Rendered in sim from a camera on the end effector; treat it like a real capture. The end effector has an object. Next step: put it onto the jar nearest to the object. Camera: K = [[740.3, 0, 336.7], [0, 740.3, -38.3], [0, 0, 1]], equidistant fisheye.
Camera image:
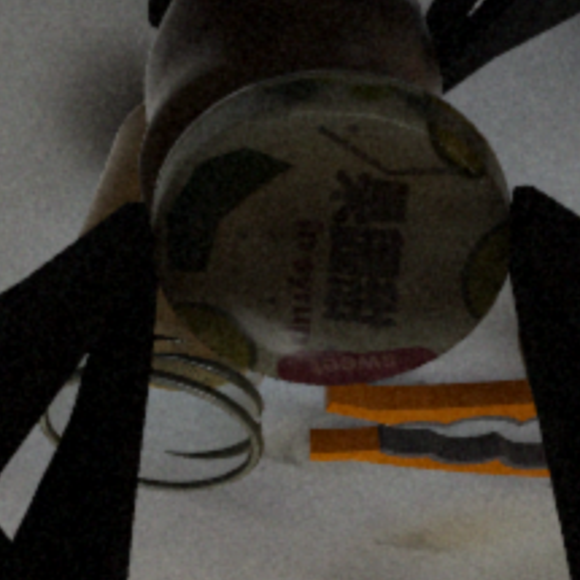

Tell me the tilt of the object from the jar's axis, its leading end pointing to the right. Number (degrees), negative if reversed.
+1
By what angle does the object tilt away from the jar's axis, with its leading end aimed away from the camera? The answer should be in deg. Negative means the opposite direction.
+7
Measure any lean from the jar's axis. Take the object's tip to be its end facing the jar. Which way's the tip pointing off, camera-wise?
Away from the camera.
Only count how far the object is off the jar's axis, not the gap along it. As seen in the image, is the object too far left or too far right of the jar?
Too far right
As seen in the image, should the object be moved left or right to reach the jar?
Left
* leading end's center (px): [331, 230]
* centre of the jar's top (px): [287, 205]
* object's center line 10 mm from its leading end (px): [332, 267]
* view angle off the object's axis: 35°
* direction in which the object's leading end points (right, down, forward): [-0.02, -0.24, 0.97]
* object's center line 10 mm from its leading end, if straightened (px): [333, 272]
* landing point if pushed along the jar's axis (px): [330, 206]
